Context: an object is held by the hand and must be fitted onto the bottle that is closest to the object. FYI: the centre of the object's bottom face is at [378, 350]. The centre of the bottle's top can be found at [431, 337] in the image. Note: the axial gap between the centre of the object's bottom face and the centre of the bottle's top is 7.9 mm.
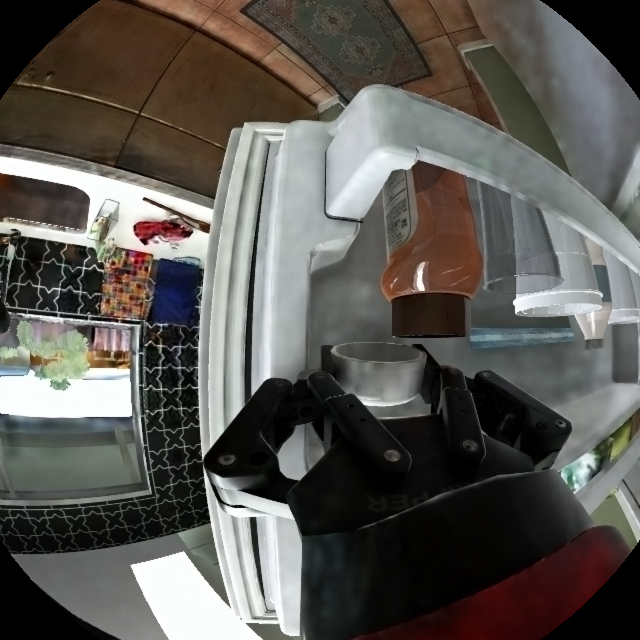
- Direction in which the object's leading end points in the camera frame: [0.02, -0.99, -0.10]
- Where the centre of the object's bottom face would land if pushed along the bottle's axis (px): [379, 336]
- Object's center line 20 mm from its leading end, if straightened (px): [378, 386]
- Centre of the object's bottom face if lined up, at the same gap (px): [430, 350]
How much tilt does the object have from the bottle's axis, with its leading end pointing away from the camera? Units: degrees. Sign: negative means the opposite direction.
-11
